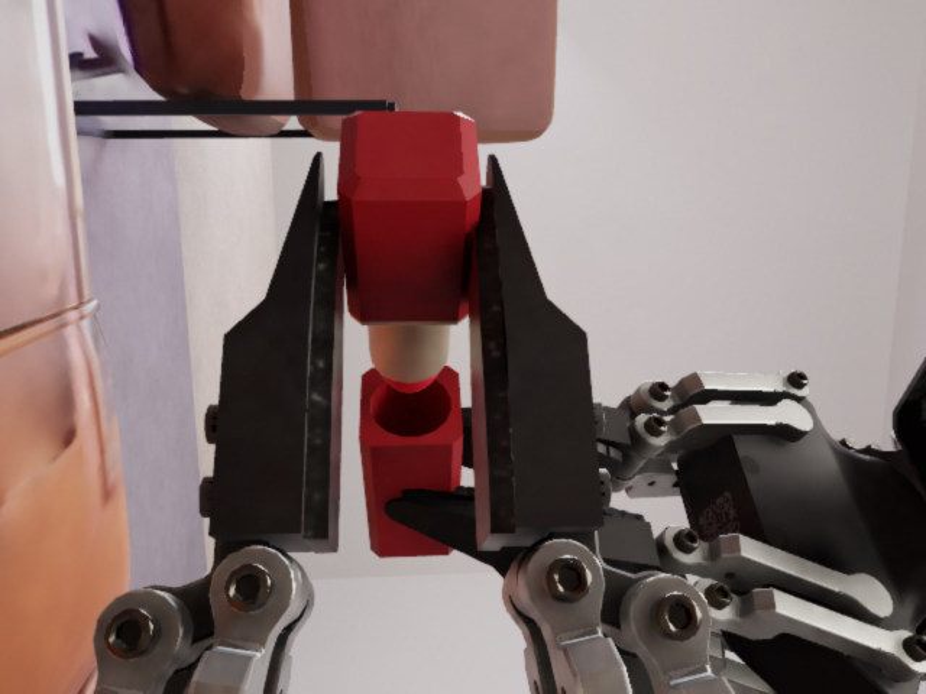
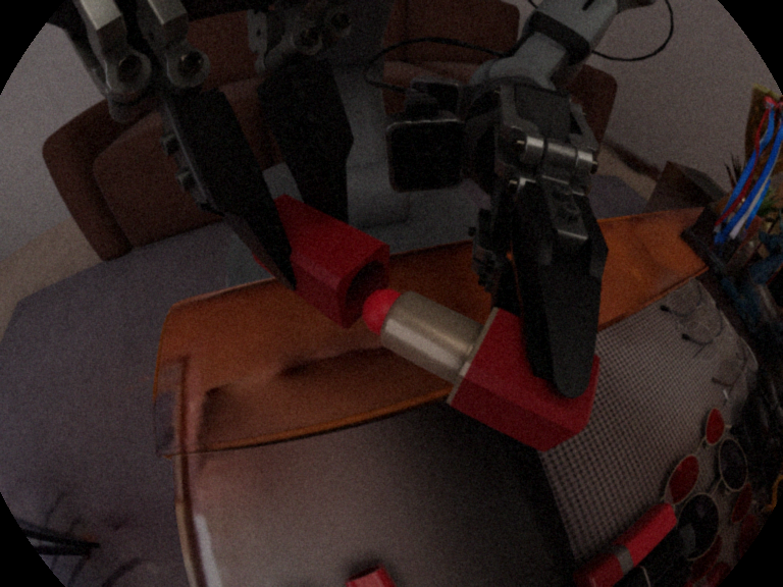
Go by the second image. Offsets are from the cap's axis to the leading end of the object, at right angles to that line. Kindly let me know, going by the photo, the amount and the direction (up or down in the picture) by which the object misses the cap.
Down, 3 mm
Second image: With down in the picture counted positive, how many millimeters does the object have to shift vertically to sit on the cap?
-3 mm
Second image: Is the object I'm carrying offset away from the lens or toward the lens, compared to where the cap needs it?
It's offset toward the lens.
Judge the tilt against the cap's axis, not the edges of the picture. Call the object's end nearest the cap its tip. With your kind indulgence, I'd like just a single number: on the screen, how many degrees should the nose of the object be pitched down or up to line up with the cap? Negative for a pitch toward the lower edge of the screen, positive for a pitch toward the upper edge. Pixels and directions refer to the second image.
+5°
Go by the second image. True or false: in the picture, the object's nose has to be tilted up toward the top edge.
True
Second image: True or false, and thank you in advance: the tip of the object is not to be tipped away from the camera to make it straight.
False
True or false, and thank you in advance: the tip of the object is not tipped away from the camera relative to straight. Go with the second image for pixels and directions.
True
